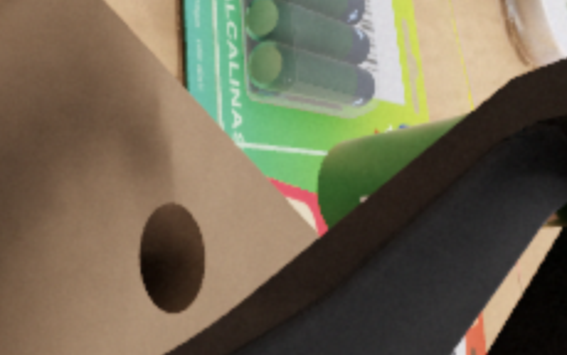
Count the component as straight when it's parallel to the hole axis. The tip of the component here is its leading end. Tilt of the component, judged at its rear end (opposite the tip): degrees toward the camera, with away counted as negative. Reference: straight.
18°

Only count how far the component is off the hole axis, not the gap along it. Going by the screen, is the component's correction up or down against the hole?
The correction is down on the screen.

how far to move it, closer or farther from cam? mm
farther, 5.3 mm
